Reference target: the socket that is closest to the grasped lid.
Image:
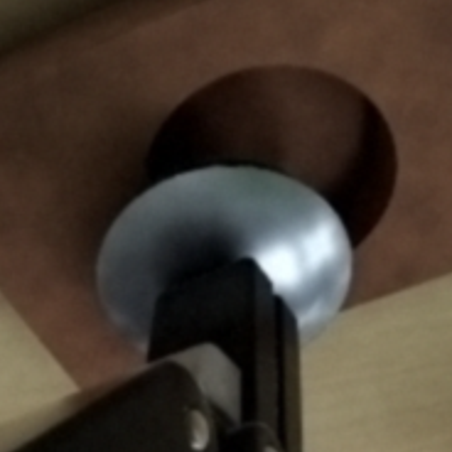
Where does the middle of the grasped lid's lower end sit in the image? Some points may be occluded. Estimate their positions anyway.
(222, 256)
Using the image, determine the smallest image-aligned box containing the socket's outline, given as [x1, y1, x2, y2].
[144, 65, 396, 281]
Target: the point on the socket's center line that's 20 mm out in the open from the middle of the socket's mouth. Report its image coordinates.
(288, 243)
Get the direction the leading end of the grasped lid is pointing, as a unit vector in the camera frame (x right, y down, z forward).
[-0.07, -0.62, 0.78]
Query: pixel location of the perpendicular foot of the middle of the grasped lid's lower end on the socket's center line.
(277, 200)
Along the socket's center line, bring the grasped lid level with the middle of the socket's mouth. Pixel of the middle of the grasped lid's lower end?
(220, 238)
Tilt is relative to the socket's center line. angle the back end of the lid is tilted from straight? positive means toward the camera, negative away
+3°
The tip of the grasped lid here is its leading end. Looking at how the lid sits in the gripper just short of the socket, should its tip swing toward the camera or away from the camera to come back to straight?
Its tip should swing 3° toward the camera.
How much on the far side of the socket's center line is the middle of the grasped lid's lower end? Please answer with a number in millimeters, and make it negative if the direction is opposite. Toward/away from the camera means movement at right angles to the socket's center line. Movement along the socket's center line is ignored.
11.3
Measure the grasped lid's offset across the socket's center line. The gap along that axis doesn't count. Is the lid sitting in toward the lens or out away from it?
out
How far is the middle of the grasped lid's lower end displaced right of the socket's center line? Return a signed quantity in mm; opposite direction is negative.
-13.0
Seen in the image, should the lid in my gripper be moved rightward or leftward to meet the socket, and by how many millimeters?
Rightward, 13.0 mm
